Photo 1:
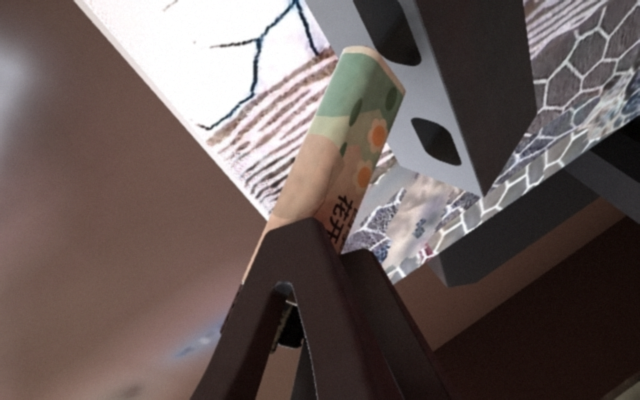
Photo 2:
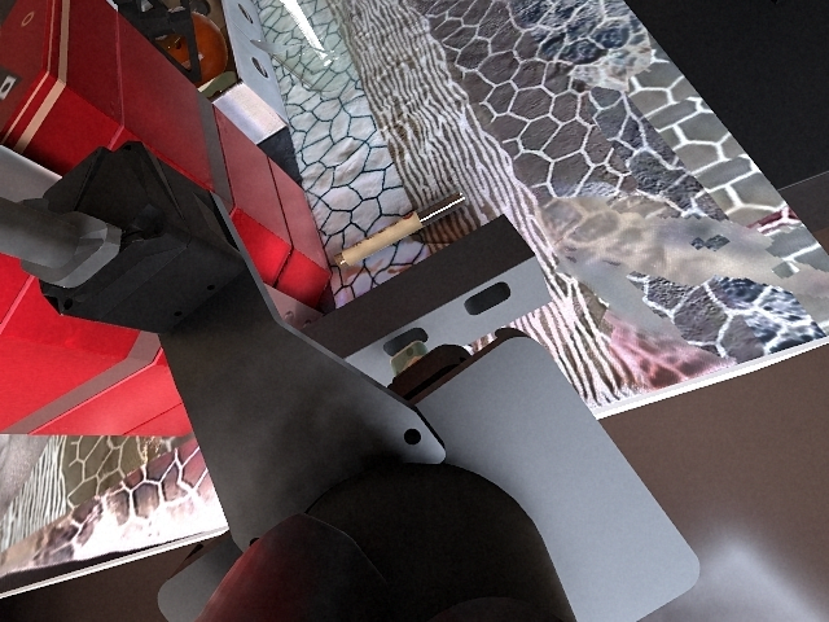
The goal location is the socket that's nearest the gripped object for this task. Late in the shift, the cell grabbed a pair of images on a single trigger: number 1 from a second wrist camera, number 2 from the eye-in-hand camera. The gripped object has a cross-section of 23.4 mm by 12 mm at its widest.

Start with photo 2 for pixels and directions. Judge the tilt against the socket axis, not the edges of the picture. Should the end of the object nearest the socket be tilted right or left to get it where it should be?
right
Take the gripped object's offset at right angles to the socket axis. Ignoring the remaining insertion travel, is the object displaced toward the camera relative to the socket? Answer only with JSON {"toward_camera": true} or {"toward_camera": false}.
{"toward_camera": true}
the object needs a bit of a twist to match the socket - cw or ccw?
cw
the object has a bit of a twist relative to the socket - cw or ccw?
ccw
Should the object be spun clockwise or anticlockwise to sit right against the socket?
clockwise
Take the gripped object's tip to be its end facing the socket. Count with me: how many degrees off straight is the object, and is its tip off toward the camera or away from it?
12 degrees, away from the camera.
